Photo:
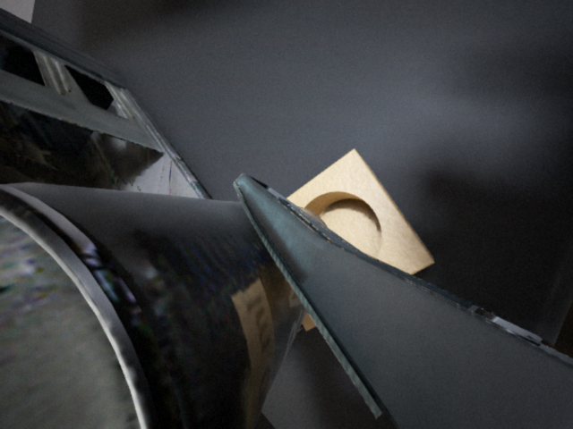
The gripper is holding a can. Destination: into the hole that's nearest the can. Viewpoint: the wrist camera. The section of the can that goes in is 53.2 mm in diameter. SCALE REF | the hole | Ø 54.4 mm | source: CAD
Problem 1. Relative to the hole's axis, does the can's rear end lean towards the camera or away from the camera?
Towards

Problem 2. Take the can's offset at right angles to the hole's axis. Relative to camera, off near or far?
Far

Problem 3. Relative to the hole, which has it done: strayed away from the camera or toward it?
away

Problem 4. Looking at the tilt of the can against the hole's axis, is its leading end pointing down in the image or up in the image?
Up
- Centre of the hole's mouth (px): [335, 235]
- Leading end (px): [291, 248]
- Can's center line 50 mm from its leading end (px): [269, 261]
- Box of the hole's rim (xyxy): [295, 191, 381, 280]
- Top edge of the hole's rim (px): [333, 191]
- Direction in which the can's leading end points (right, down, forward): [0.22, -0.01, 0.97]
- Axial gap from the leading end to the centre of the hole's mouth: 7 mm
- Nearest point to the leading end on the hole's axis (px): [332, 235]
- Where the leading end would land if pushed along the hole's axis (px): [296, 247]
